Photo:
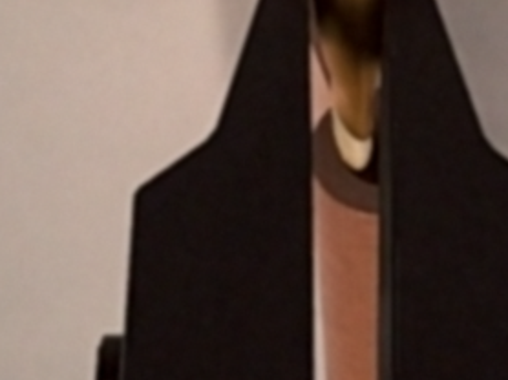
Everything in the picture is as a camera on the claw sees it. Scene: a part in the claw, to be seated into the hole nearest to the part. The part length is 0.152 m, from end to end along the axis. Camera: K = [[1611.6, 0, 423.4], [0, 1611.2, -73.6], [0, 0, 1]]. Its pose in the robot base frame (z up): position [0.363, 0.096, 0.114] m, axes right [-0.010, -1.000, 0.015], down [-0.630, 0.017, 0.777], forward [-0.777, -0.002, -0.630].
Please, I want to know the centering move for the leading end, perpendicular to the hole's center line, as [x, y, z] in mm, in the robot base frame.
[-0.1, -3.1, -4.2]
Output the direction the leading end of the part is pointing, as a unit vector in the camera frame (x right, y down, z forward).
[-0.03, 0.61, 0.79]
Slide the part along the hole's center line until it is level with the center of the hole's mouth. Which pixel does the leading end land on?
[352, 185]
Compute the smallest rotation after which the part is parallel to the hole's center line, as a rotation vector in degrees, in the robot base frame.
[0, 1, 1]
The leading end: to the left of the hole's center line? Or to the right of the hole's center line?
left
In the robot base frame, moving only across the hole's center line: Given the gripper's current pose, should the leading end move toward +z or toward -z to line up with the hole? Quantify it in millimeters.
-z, 4 mm
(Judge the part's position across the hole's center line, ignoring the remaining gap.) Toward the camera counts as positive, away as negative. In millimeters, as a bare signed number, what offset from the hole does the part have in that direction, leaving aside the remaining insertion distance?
4
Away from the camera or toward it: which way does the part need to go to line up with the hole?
away
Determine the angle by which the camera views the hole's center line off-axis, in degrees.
31 degrees
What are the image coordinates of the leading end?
[351, 157]
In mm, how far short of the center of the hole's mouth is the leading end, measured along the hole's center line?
5 mm
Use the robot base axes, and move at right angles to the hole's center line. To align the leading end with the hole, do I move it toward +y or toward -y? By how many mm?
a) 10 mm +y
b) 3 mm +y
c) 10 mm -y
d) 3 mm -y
d
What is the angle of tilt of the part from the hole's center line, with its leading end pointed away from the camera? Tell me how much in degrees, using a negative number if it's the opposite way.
1
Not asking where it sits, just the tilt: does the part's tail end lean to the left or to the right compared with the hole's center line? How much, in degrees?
right, 1 degree
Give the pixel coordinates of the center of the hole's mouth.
[383, 149]
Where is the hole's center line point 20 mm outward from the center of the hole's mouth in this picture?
[382, 37]
